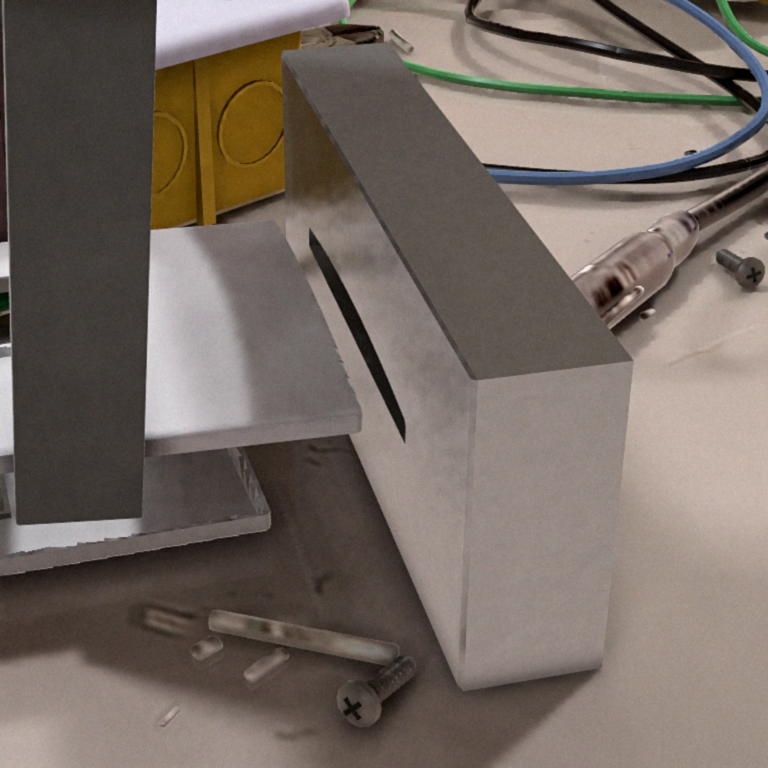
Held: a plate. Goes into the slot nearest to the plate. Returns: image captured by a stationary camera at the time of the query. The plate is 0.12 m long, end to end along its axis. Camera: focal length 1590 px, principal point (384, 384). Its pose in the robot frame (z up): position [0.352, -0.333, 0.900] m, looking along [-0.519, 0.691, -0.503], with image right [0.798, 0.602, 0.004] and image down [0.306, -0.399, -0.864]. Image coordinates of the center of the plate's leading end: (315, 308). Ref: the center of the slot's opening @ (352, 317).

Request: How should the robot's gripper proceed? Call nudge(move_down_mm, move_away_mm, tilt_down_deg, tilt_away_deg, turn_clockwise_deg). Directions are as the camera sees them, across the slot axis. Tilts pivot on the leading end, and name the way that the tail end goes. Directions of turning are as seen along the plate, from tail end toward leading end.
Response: nudge(2.6, 3.3, 1, 0, 0)

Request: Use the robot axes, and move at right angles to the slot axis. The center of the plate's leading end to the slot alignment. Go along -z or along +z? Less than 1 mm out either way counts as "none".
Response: -z

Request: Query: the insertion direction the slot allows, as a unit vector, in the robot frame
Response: [0.62, 0.78, 0.00]

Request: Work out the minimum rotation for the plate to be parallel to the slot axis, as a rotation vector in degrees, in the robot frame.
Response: [1, -1, 0]

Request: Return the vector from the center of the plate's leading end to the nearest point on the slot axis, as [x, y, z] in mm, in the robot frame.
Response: [-1.3, 1.0, -3.8]

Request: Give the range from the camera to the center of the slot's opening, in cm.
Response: 31.1 cm

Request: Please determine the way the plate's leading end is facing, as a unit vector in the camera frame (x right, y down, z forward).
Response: [0.97, -0.10, 0.22]

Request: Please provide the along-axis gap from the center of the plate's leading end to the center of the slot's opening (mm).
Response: 7.6 mm

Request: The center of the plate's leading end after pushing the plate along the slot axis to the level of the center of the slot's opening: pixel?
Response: (353, 304)
